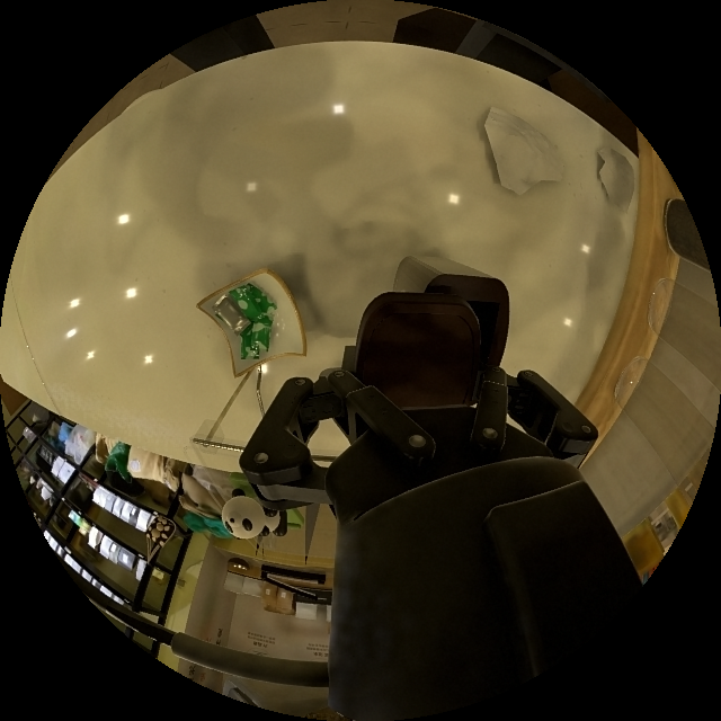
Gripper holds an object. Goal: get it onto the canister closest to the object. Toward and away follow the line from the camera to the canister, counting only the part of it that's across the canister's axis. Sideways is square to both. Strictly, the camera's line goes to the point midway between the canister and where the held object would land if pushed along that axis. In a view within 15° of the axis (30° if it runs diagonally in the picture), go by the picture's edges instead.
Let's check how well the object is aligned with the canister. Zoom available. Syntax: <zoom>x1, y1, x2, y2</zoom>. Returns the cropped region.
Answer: <zoom>240, 180, 560, 500</zoom>
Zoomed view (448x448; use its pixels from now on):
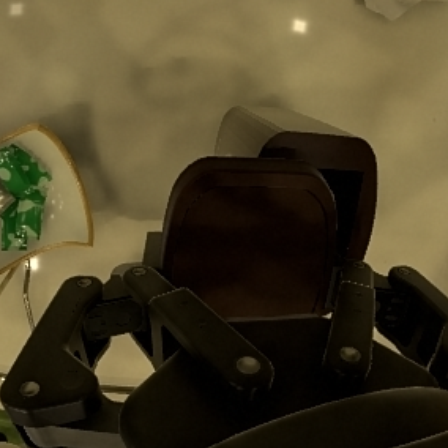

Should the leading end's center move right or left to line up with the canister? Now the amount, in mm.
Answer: right, 32.0 mm

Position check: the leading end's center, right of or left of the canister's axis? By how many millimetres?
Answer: left, 32.0 mm

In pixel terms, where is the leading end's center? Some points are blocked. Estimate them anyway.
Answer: (244, 273)

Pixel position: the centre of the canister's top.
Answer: (309, 237)

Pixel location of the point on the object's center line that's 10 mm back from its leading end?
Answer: (248, 287)

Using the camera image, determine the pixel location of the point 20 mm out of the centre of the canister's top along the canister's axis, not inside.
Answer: (326, 261)

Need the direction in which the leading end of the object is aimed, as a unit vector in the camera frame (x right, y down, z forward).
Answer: [0.01, -0.49, 0.87]

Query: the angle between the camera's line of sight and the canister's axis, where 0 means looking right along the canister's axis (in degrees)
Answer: 35 degrees

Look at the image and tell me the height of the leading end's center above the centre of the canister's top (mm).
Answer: 8.9 mm

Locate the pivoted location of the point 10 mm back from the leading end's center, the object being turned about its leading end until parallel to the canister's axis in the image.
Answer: (249, 287)

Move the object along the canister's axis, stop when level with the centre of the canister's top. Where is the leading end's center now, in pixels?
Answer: (240, 262)

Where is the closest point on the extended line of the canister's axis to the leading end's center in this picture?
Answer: (316, 247)
